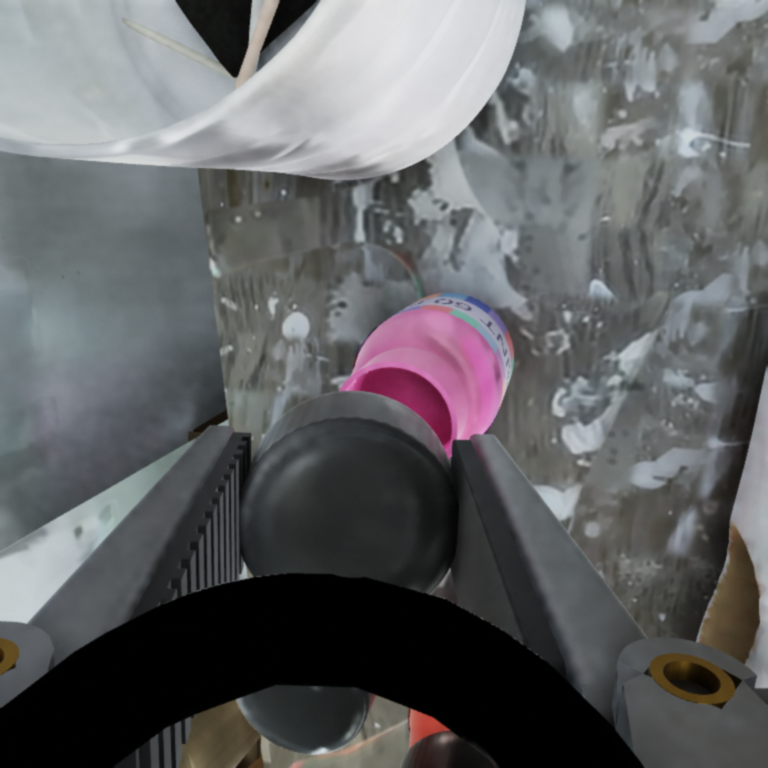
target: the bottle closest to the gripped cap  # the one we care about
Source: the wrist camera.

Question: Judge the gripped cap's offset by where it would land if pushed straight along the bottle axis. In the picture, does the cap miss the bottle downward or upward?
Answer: It misses downward in the picture.
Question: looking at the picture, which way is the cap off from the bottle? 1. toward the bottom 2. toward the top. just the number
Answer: 1
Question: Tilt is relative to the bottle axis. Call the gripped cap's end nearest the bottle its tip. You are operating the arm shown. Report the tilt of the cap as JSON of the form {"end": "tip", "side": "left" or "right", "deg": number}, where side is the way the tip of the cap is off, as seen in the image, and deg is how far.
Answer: {"end": "tip", "side": "left", "deg": 15}
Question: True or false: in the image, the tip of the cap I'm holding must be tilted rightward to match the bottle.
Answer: True
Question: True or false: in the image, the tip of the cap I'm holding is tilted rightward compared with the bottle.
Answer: False
